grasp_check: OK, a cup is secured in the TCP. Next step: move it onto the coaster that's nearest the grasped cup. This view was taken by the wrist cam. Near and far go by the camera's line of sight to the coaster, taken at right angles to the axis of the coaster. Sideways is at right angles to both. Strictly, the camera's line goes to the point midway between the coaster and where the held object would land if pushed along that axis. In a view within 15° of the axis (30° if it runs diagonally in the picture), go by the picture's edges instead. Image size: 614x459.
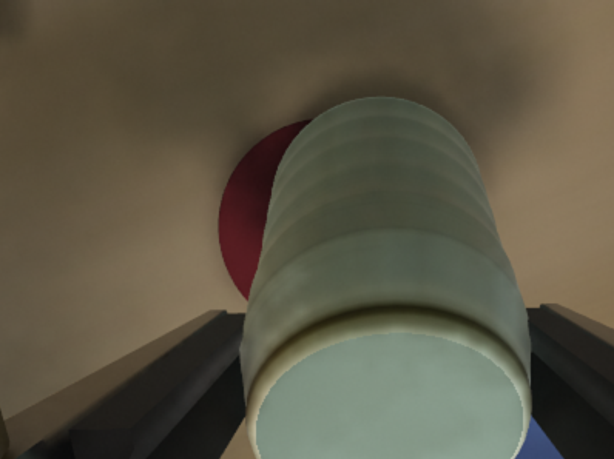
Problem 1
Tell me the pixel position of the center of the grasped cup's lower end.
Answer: [377, 218]
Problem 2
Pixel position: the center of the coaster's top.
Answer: [335, 242]
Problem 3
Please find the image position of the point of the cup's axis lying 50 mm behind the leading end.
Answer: [383, 288]
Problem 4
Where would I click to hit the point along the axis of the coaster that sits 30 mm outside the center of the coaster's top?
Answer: [343, 265]
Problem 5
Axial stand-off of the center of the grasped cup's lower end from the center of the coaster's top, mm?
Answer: 14.2 mm
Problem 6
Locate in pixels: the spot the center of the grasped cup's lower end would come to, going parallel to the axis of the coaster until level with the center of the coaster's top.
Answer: [371, 209]
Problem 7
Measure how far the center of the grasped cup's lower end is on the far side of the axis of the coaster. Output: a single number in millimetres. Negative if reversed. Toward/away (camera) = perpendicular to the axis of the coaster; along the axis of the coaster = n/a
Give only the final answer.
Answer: -5.0
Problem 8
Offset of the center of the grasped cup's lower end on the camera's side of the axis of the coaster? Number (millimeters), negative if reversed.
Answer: +5.0
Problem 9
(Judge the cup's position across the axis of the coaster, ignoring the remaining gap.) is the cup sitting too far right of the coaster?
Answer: yes
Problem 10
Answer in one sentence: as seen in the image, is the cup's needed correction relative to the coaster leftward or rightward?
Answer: Its needed correction is leftward.
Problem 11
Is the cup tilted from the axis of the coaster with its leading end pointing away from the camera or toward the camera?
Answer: toward
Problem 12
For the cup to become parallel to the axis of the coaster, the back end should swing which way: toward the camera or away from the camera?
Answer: toward
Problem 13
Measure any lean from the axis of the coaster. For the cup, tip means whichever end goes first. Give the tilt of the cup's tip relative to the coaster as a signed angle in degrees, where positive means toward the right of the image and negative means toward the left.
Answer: +11°
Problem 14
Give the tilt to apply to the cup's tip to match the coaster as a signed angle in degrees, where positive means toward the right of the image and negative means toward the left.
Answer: -11°
